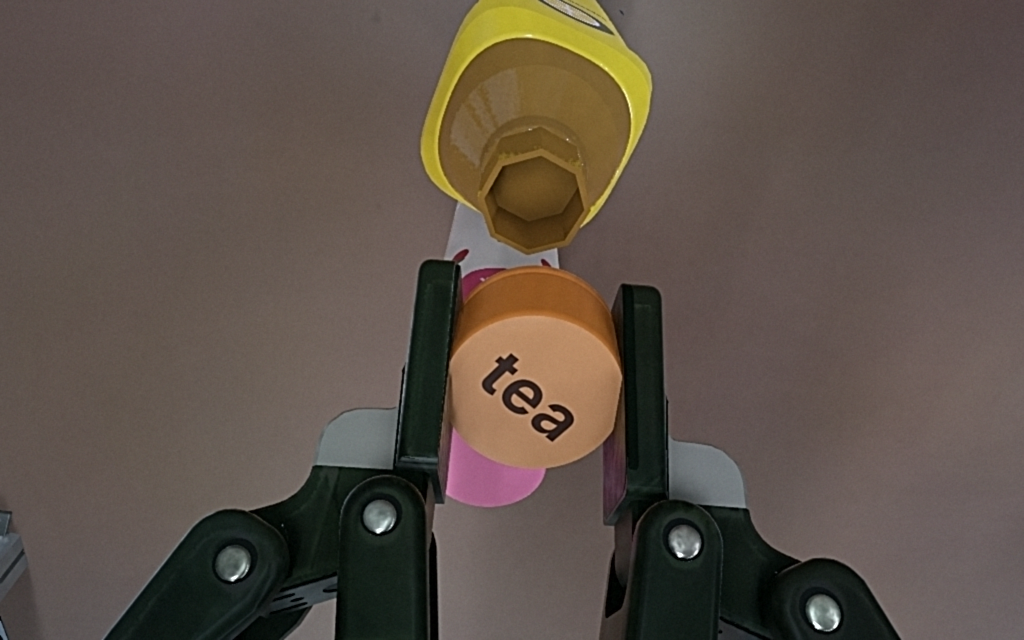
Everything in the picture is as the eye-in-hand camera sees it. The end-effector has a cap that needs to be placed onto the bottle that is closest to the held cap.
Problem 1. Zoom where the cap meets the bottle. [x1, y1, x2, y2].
[340, 120, 790, 570]
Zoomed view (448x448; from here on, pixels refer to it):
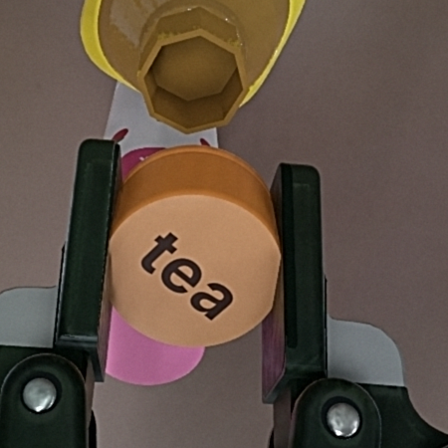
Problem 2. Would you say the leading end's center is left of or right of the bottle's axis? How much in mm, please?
left, 0.4 mm
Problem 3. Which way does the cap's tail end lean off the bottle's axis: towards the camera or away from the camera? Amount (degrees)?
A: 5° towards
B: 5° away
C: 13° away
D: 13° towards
A
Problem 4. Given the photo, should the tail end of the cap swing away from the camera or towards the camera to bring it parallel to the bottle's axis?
away
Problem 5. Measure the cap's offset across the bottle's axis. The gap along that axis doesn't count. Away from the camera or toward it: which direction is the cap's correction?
Toward the camera.
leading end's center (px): [193, 216]
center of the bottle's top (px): [193, 84]
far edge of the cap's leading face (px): [193, 284]
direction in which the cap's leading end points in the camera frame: [0.04, -0.45, 0.89]
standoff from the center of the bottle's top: 35.2 mm
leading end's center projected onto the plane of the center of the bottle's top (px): [192, 135]
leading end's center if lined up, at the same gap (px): [194, 158]
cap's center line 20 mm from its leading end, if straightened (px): [193, 282]
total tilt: 5°
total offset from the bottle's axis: 13.0 mm
